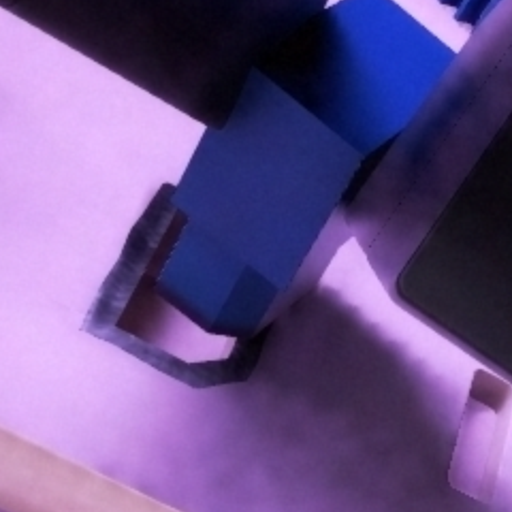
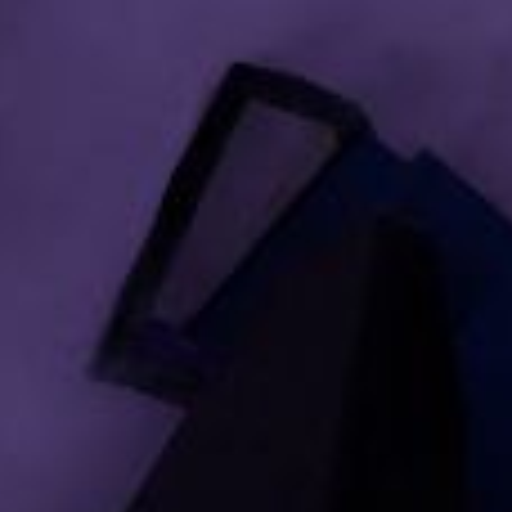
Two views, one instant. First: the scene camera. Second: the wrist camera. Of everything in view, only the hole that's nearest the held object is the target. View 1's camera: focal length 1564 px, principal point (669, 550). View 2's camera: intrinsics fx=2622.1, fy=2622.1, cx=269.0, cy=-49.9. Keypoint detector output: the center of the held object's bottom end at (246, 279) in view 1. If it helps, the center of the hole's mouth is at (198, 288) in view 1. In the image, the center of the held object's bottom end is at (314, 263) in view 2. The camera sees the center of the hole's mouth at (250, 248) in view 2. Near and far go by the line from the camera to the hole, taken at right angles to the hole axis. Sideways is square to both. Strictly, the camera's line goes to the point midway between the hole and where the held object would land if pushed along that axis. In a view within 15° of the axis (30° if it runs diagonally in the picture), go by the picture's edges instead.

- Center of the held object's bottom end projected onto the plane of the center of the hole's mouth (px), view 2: (299, 247)
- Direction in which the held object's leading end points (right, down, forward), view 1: [-0.55, 0.56, 0.62]
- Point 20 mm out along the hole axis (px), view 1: (289, 126)
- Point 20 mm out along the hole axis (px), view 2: (370, 384)
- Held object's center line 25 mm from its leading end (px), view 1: (366, 68)

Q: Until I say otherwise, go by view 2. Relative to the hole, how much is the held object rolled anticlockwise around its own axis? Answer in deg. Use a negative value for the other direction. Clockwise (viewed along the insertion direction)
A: -17

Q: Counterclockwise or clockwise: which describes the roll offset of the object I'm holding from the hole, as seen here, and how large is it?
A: Clockwise, 17°.
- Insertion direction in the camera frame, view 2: [-0.35, -0.29, 0.89]

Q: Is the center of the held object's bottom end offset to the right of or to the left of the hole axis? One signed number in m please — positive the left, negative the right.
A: -0.0024

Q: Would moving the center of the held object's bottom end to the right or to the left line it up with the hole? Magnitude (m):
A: Left, 0.0024 m
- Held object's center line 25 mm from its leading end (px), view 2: (477, 437)

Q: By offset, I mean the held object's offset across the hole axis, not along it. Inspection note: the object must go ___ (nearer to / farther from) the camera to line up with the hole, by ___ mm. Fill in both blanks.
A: Nearer to, 2.4 mm
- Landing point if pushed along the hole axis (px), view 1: (235, 298)
